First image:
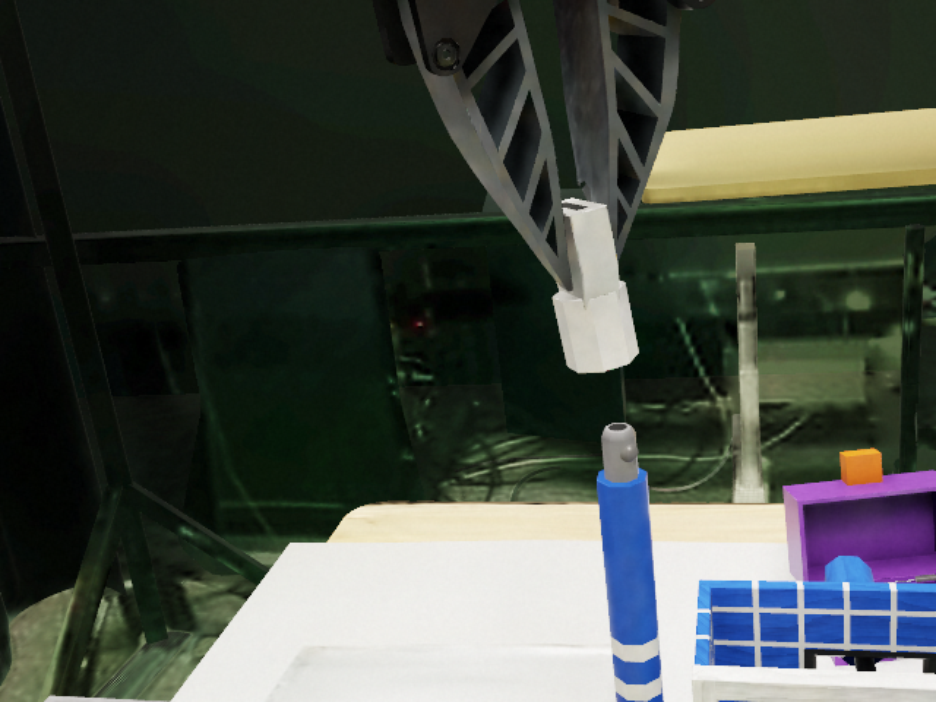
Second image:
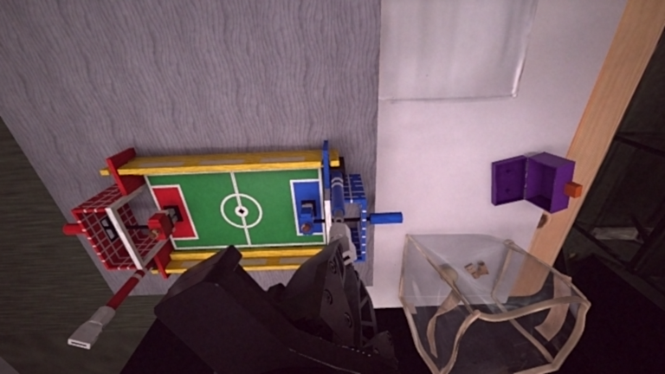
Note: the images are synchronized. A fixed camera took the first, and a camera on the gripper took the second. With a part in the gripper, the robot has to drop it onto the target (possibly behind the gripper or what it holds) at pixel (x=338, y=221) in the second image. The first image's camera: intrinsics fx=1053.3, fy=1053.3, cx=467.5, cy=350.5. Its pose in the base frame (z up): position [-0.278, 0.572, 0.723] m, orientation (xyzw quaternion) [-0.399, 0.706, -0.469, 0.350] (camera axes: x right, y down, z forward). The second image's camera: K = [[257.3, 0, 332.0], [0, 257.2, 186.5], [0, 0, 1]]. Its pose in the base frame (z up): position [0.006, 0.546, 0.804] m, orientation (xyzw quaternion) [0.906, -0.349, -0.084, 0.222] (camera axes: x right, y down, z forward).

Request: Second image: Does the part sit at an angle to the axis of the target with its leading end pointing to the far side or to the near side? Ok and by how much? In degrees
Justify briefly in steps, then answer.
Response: Leading end at [339, 231]
10 mm back along its center line: [339, 238]
If it were straight, that would be at [339, 239]
The difference has a component of 1.2 px to the near side
At about 1.04 px/mm, that's 1.2 / 1.04 = 1.2 mm
Its rear end leans asin(1.2 / 10) = 7° that way, so its leading end points to the far side
Final answer: Far side, 7°
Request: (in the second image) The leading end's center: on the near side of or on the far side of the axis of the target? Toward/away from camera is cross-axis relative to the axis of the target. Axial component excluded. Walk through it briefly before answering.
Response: The second image: leading end at [339, 231], target at [338, 221]
The first image: leading end at [603, 360], target at [617, 427]
Let g be the gap along the axis, d the offset away from the second image's camera, and s the offset to the right in the second image
s ≈ 0.0 mm
In the second image it looks 8.2 mm out along the axis: 0.58 g + 0.82 d = 8.2
In the first image it looks 16.0 mm out along the axis: 0.92 g - 0.05 d + 0.39 s = 16.0
Solving: g = 17.3 mm, d = -2.2 mm
Final answer: Near side
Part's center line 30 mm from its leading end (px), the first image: [578, 239]
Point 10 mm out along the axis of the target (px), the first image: [614, 388]
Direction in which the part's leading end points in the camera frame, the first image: [0.23, 0.93, 0.28]
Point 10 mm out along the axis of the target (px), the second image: [339, 228]
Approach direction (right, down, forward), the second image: [0.00, -0.46, 0.89]
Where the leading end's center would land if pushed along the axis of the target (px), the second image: [338, 219]
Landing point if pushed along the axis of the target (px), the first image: [608, 427]
